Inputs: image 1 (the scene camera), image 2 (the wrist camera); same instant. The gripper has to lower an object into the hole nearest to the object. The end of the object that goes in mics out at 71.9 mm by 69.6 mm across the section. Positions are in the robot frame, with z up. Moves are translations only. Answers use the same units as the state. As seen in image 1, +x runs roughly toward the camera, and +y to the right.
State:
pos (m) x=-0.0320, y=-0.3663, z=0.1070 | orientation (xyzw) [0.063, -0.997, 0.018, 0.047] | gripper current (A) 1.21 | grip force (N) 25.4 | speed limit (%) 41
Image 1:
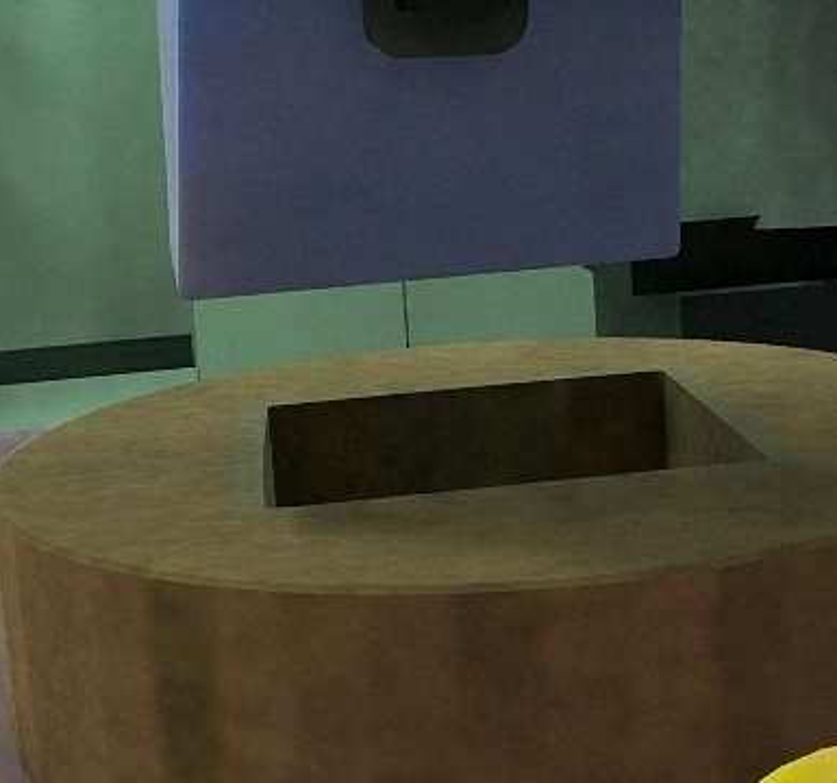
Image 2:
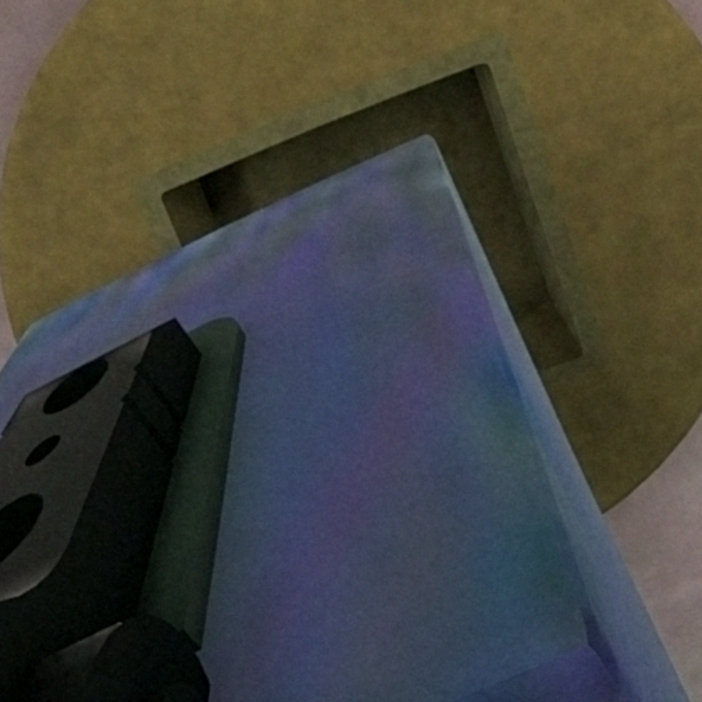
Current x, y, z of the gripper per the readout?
x=-0.0320, y=-0.3663, z=0.1070
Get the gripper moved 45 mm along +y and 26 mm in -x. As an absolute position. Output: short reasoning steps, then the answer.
Now at x=-0.0320, y=-0.3663, z=0.1070
Move by x=-0.0260, y=0.0450, z=0.0000
x: -0.0320 - 0.0260 = -0.0580
y: -0.3663 + 0.0450 = -0.3213
z: 0.1070 + 0.0000 = 0.1070
Answer: x=-0.0580, y=-0.3213, z=0.1070
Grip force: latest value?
25.4 N
